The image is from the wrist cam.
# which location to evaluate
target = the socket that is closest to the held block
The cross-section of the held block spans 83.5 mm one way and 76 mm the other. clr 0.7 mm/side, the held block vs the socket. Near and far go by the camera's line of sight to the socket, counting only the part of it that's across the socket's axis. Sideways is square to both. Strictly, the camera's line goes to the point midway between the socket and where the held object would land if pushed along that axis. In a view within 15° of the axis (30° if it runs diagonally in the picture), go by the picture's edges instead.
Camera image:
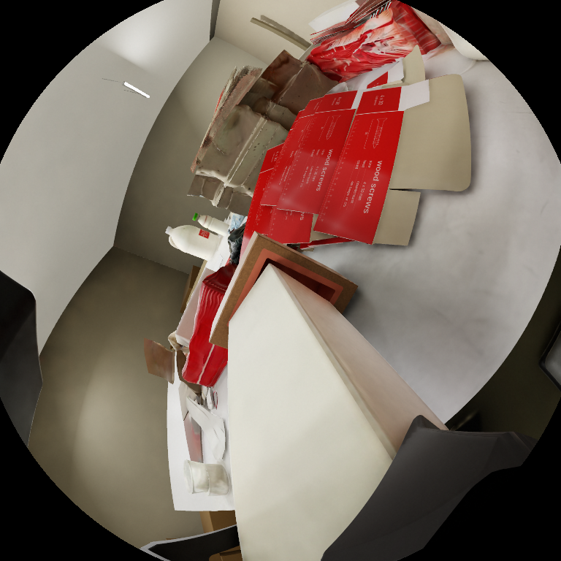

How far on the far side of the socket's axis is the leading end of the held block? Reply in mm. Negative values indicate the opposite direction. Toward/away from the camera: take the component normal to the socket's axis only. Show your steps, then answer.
Leading end at (281, 312), socket at (286, 306)
Gap along the axis ≈ 0.9 mm
Pushed straight in, it lands at (280, 312)
Its miss has a component of 2.5 px further from the camera
Scale that way ≈ 0.83 px/mm
Offset = 2.5 / 0.83 = 3.0 mm
Answer: 3.0
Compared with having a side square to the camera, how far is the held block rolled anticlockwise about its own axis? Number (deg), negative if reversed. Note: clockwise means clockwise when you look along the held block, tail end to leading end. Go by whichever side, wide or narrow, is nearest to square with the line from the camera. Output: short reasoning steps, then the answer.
Across its leading end, its midline runs from (261, 338) to (302, 283)
Square to the camera, that would run from (248, 326) to (313, 298)
So it's rolled about 33° anticlockwise
Answer: 33
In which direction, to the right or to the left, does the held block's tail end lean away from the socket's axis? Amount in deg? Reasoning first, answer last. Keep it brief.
Leading end at (281, 312)
50 mm back along its center line: (292, 338)
If it were straight, that would be at (292, 338)
The difference has a component of 0.5 px to the right
At about 1.17 px/mm, that's 0.5 / 1.17 = 0.4 mm
Its tail end leans asin(0.4 / 50) = 0° that way
Answer: 0°
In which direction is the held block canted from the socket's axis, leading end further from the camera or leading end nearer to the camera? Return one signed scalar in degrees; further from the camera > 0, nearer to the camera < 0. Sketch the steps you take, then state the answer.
If it were straight, the held block would be seen about 29° from end-on
It's seen about 30° from end-on
Its tail end leans 30 - 29 = 1° further from the camera, so its leading end points nearer to the camera
Answer: -1
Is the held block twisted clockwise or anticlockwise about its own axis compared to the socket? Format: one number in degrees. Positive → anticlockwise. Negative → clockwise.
-8
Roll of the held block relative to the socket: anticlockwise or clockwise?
clockwise
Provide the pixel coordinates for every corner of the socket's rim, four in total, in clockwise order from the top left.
(267, 257), (335, 290), (302, 345), (235, 323)
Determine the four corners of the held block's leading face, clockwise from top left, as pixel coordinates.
(269, 262), (330, 302), (290, 352), (228, 322)
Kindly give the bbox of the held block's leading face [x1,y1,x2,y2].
[228, 262, 330, 352]
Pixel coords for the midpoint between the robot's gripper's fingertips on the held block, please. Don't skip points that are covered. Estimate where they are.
(357, 477)
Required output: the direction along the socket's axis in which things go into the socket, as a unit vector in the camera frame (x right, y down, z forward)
[-0.19, -0.31, 0.93]
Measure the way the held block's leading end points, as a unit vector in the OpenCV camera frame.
[-0.20, -0.31, 0.93]
